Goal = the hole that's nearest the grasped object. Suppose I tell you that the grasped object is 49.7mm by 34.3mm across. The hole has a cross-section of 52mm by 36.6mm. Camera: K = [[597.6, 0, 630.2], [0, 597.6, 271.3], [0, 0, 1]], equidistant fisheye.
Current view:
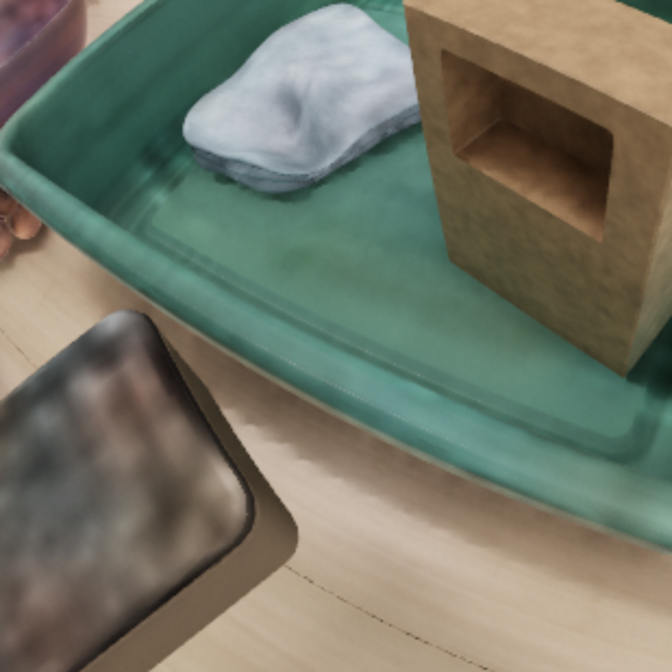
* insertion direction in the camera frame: [0.55, -0.64, 0.54]
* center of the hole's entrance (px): [520, 145]
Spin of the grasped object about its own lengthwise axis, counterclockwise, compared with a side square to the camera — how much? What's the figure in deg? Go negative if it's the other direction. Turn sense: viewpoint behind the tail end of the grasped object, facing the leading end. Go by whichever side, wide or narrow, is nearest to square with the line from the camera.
+25.9
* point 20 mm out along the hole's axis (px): [463, 192]
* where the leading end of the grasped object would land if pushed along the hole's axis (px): [520, 147]
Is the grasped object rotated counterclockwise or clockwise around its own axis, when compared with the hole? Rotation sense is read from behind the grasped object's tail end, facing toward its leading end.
clockwise
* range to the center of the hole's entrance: 14.7 cm
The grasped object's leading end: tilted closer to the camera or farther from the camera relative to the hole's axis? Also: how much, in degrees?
closer, 0.4 deg
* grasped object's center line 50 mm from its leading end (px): [48, 565]
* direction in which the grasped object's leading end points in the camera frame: [0.64, -0.52, 0.57]
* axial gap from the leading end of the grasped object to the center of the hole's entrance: 9.2 cm
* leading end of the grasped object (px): [221, 425]
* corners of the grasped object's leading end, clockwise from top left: [142, 301], [200, 374], [304, 530], [258, 499]
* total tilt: 8.9 deg
